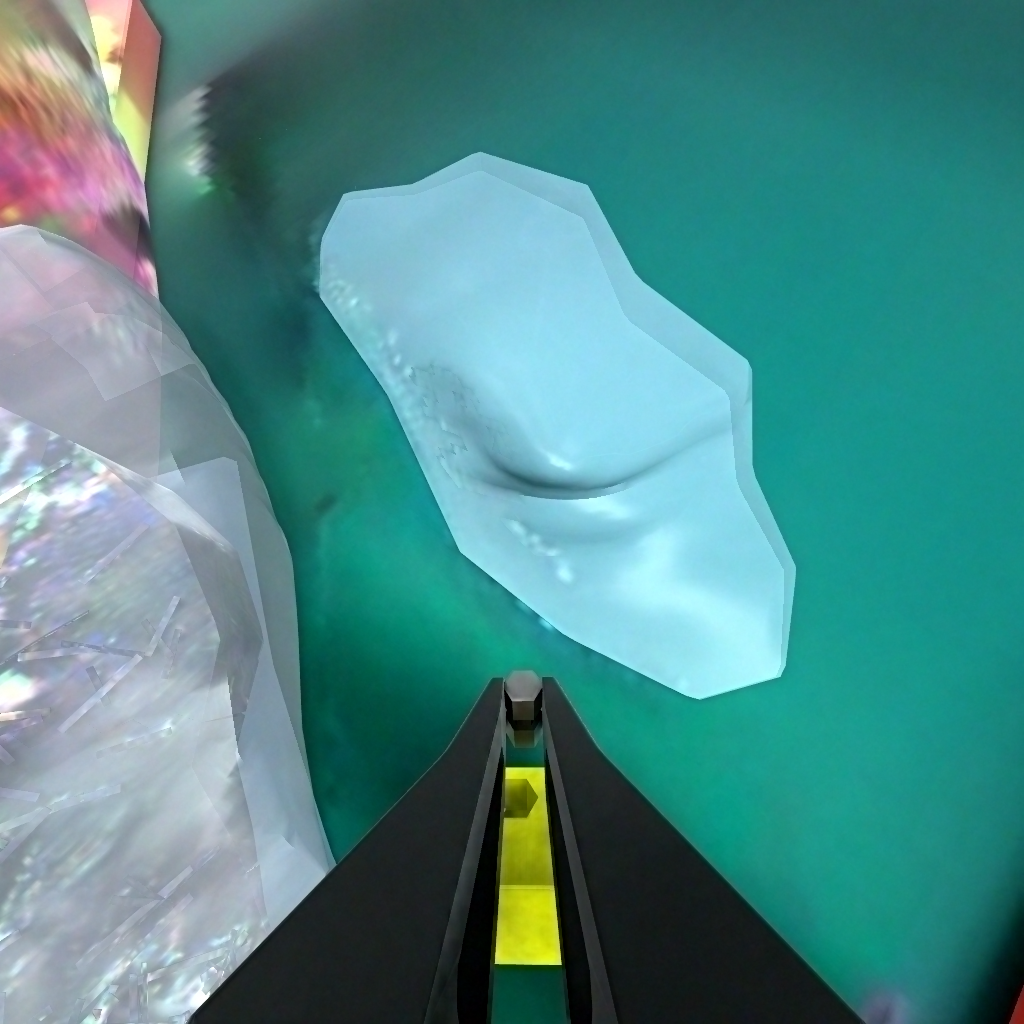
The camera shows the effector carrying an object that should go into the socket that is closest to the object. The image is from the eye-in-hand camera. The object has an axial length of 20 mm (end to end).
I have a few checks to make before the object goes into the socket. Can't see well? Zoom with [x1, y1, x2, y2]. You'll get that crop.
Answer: [380, 640, 620, 880]
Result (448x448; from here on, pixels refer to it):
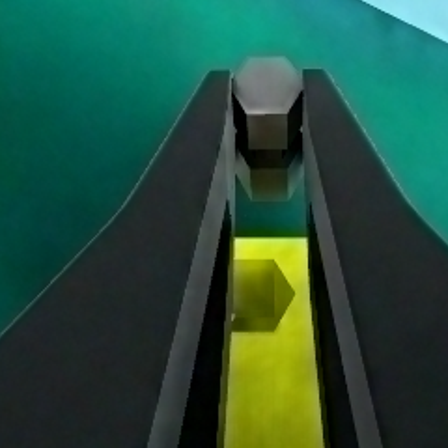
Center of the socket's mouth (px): [251, 293]
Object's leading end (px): [269, 173]
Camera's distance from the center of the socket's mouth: 14.3 cm
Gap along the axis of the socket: 2.24 cm
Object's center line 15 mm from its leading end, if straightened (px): [267, 82]
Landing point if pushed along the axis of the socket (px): [273, 296]
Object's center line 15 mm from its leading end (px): [267, 105]
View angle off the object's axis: 32 degrees
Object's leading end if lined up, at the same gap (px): [247, 171]
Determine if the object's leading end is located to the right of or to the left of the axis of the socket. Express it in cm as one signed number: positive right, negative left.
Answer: 0.31
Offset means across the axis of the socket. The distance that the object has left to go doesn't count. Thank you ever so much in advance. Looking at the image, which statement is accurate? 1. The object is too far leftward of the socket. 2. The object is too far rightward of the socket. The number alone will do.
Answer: 2
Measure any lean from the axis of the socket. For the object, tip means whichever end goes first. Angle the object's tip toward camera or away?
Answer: toward
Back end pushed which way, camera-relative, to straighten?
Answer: Away from the camera.
